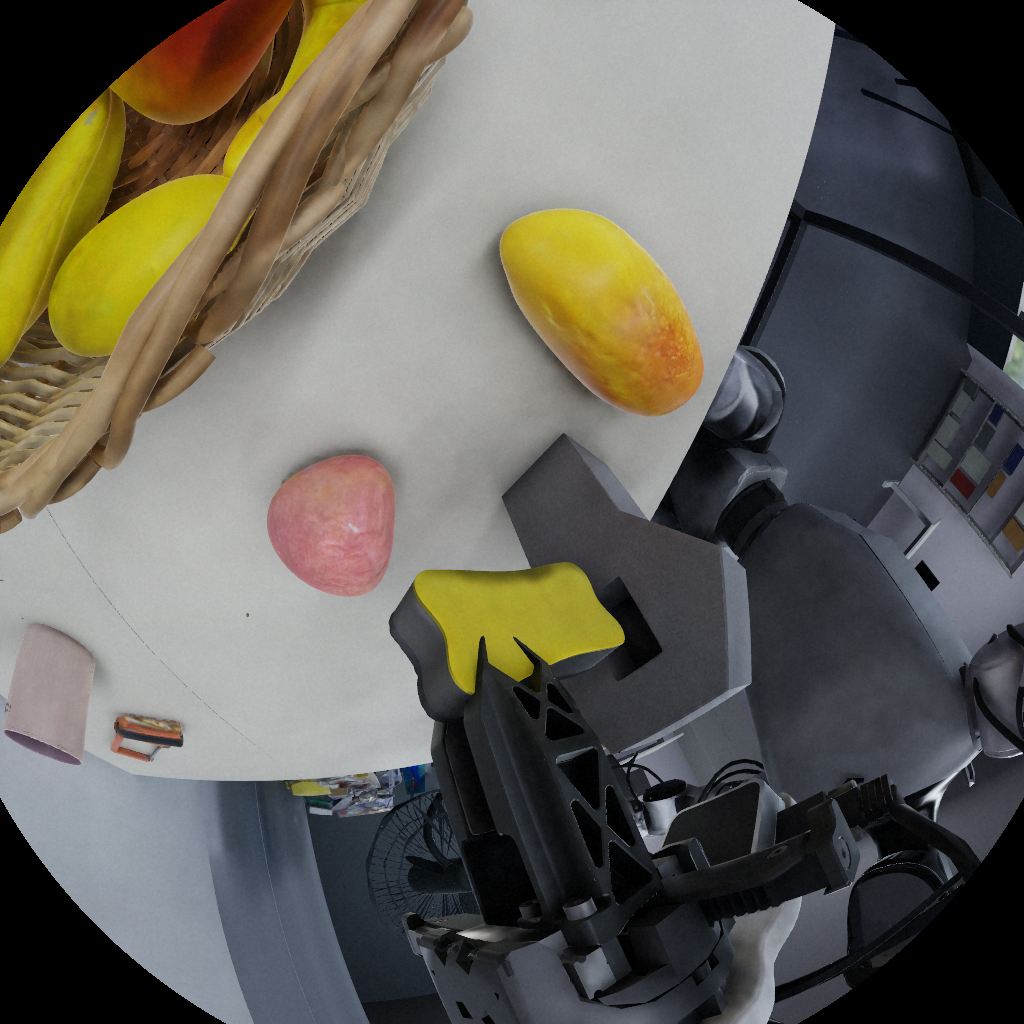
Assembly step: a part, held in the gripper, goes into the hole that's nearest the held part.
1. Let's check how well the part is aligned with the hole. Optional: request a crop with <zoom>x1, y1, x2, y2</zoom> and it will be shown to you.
<zoom>350, 380, 760, 790</zoom>
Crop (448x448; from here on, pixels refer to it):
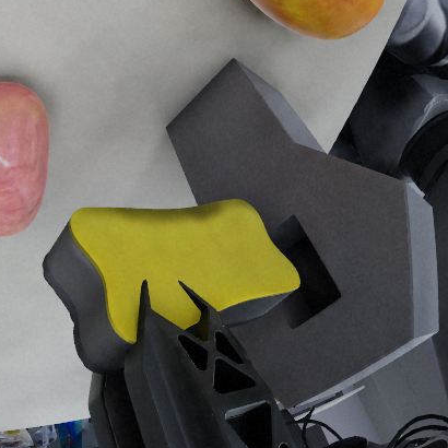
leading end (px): (257, 256)
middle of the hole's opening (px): (293, 270)
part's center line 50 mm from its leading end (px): (140, 283)
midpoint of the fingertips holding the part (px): (132, 273)
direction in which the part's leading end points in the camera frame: [0.70, 0.05, 0.71]
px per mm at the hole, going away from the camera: 2.4

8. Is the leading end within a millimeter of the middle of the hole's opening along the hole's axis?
no
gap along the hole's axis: 18.1 mm
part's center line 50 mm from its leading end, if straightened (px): (143, 230)
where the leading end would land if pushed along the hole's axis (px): (284, 262)

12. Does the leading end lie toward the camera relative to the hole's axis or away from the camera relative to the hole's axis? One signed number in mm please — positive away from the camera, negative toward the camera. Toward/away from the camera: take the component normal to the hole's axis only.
+4.2

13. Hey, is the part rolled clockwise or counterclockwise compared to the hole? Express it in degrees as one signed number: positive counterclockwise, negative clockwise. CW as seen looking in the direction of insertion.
+1

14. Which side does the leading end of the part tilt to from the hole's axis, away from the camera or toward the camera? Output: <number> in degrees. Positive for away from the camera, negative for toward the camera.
+2

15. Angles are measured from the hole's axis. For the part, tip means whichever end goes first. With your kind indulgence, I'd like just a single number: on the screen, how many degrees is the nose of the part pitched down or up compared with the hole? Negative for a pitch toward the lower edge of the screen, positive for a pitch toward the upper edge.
+15°

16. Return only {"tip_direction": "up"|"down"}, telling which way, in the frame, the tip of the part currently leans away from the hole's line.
{"tip_direction": "up"}

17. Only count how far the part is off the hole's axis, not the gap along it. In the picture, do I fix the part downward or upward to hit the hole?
Fix it downward in the picture.
